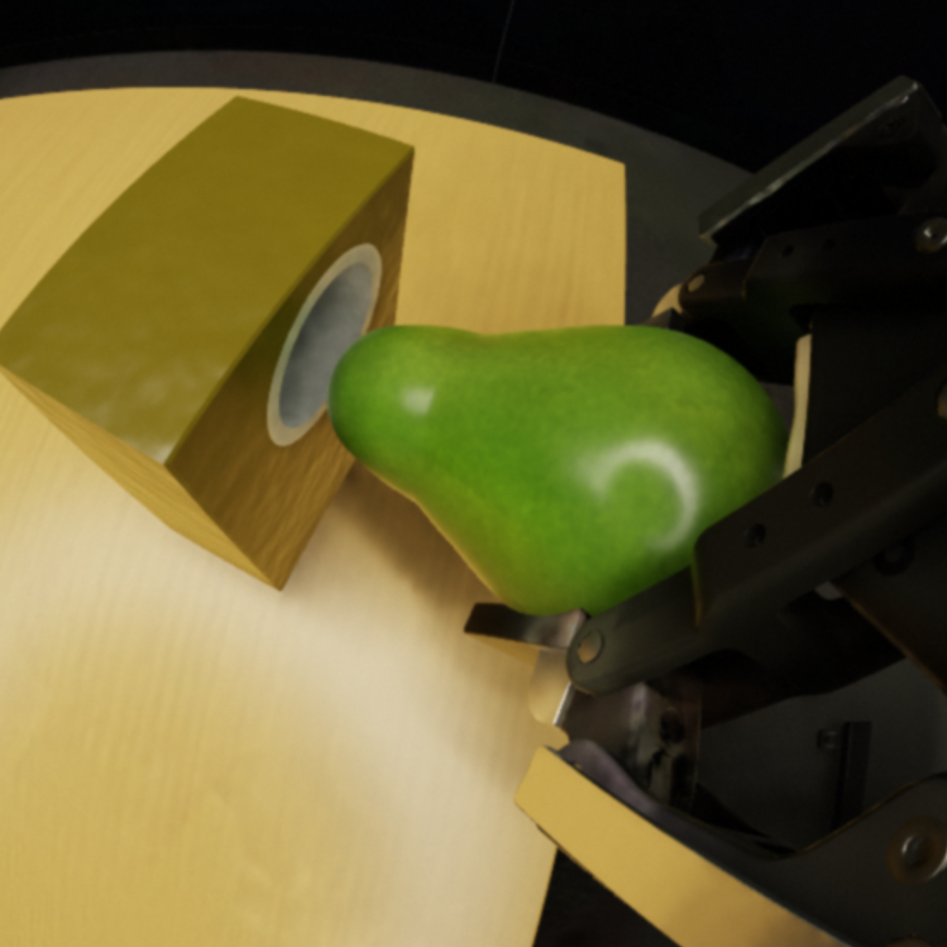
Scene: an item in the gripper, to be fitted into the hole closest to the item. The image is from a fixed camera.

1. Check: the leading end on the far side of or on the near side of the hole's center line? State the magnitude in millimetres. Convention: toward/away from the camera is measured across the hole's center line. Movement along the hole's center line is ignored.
3.4 mm to the far side
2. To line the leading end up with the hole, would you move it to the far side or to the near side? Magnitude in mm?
3.4 mm to the near side
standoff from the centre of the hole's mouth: 4.1 mm
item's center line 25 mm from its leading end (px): (443, 416)
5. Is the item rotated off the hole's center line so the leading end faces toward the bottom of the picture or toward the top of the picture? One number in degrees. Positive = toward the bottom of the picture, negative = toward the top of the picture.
4
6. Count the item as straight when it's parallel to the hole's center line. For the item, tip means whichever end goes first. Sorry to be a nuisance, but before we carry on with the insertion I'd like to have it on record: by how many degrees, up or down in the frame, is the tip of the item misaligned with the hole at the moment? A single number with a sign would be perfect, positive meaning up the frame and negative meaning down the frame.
-4°
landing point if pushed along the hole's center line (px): (323, 367)
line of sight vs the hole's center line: 72°
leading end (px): (339, 375)
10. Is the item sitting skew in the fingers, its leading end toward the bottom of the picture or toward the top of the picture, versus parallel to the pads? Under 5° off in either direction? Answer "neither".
neither
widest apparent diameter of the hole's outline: 180 px
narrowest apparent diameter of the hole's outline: 57 px
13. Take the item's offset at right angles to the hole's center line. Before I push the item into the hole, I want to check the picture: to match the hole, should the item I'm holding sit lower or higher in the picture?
higher
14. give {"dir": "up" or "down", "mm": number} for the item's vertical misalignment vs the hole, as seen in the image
{"dir": "down", "mm": 4.6}
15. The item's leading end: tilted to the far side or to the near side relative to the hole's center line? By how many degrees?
7° to the far side
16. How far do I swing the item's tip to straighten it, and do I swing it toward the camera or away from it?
7°, toward the camera
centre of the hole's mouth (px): (328, 346)
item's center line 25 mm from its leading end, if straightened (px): (442, 424)
